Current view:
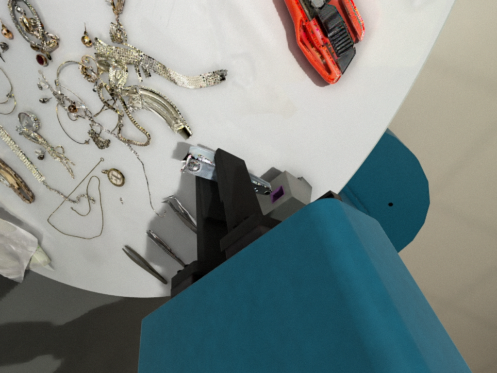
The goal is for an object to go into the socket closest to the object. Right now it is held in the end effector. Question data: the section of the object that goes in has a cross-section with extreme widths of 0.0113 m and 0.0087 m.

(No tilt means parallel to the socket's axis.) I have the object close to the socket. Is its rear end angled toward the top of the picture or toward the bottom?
Bottom
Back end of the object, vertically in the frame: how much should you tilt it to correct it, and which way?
6°, up
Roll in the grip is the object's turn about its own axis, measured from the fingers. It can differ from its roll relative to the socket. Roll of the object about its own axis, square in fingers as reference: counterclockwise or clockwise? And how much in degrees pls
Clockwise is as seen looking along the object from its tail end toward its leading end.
Hard to tell from this view: somewhere between 17° clockwise and 11° counterclockwise. A closer look or another angle would help.
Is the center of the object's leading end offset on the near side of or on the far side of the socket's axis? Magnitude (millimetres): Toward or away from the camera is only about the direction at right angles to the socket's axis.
Far side, 0.8 mm
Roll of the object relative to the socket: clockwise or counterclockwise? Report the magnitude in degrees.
Can't tell exactly from this view: somewhere between 11° clockwise and 17° counterclockwise. A closer look or another angle would help.
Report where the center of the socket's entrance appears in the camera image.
(277, 194)
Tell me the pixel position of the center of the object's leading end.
(270, 191)
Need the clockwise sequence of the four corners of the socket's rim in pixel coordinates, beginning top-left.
(270, 193), (281, 185), (284, 194), (272, 202)
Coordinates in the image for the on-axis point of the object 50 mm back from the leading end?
(219, 169)
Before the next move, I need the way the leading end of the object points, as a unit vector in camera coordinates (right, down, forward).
[0.78, 0.32, 0.54]
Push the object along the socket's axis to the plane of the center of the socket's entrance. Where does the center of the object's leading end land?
(276, 194)
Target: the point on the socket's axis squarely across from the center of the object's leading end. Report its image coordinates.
(271, 190)
